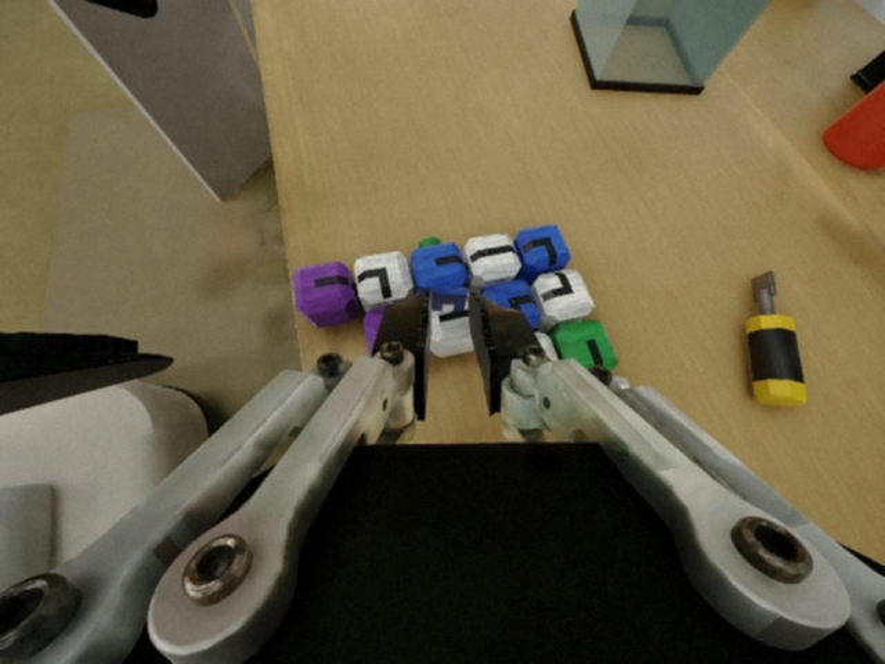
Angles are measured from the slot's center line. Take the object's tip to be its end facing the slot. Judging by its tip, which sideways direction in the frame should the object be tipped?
Left

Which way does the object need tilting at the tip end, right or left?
Left

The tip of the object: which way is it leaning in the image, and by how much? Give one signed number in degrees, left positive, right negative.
-3°

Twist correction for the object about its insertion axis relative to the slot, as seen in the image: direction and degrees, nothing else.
counterclockwise 14°

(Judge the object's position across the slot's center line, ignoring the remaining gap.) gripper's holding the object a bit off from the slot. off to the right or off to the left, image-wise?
to the left

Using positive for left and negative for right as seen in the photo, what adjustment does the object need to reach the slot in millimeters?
-4.5 mm

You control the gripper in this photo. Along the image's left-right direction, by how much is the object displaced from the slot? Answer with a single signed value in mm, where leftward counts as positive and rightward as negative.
+4.5 mm
